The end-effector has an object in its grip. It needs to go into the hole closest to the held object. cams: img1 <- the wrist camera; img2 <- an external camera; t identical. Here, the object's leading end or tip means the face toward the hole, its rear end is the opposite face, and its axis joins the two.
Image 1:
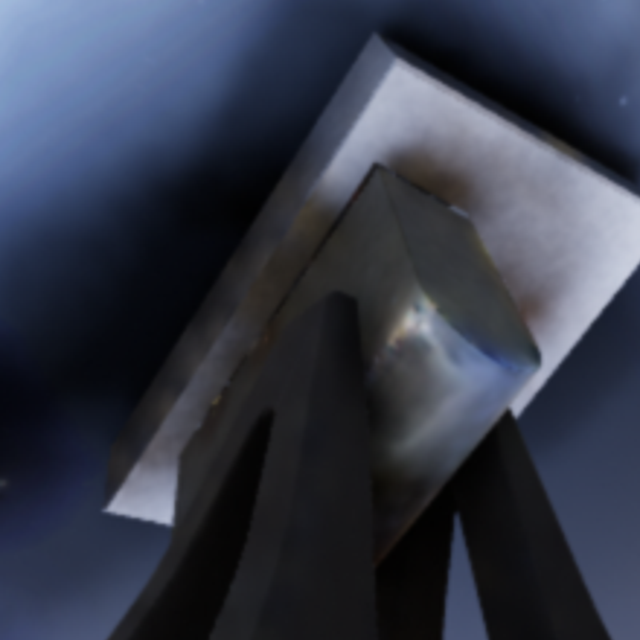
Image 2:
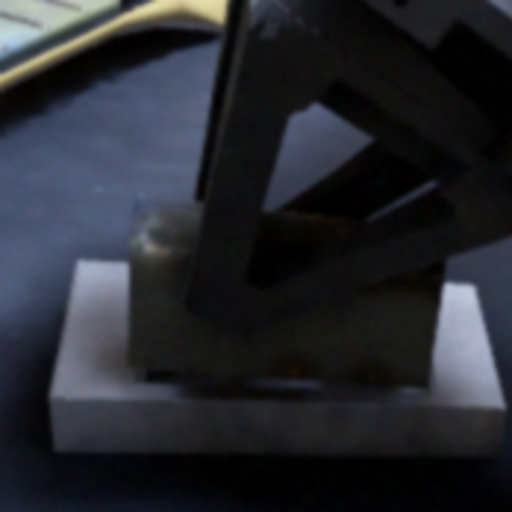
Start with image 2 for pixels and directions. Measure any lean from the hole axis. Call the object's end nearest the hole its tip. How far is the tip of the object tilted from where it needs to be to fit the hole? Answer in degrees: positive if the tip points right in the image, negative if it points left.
-3°
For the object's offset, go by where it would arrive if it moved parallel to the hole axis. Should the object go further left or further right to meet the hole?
right
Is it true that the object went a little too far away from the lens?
No
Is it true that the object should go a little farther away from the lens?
Yes
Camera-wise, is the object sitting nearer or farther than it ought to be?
nearer
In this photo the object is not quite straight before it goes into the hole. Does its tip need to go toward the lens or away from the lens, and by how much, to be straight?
Toward the lens, 3°
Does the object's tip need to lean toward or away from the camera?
It needs to lean toward the camera.
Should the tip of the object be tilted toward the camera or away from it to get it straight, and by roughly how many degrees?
Toward the camera, 3°
